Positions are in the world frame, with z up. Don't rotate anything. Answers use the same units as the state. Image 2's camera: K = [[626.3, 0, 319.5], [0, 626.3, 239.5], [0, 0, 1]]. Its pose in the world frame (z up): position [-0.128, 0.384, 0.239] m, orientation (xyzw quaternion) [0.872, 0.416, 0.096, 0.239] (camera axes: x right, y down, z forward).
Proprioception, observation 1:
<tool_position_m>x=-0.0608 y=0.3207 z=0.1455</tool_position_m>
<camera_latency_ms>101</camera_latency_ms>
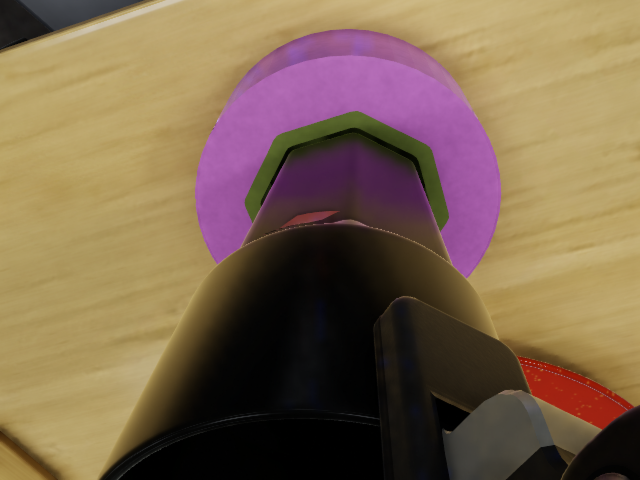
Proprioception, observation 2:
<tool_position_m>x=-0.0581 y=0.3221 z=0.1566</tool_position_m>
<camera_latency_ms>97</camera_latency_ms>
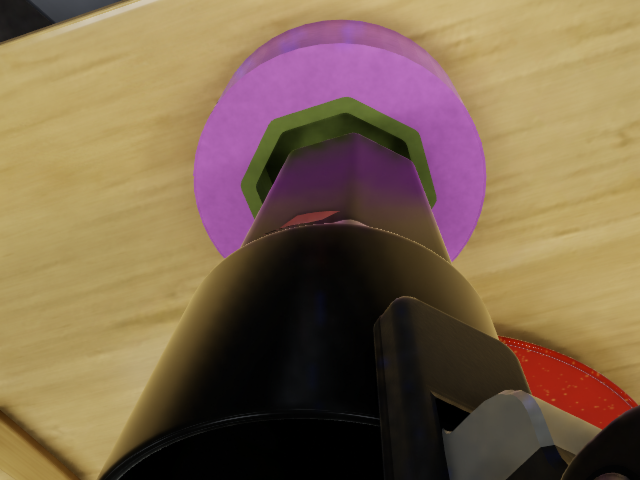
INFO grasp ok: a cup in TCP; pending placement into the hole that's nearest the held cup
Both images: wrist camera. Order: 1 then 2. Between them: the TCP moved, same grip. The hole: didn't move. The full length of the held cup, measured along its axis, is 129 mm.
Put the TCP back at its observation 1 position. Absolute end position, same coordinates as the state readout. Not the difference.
x=-0.0608 y=0.3207 z=0.1455
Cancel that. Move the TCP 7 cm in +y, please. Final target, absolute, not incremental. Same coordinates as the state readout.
x=-0.0581 y=0.3921 z=0.1566
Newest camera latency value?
97 ms
